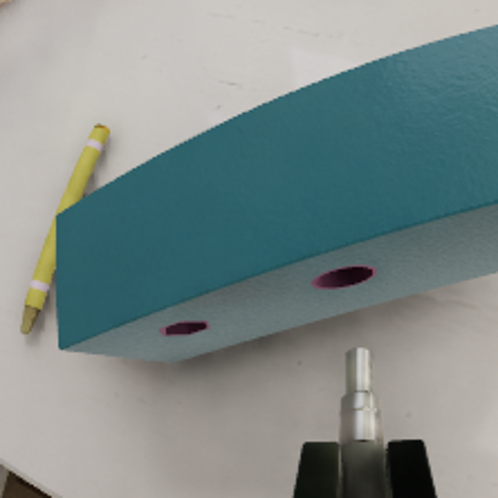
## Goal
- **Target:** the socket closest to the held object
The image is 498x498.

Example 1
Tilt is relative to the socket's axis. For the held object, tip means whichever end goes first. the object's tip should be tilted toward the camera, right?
yes

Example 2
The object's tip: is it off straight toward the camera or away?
Away, by 18°.

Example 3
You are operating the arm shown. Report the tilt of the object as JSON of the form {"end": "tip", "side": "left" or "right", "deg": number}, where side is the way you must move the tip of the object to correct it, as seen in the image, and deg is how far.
{"end": "tip", "side": "left", "deg": 8}
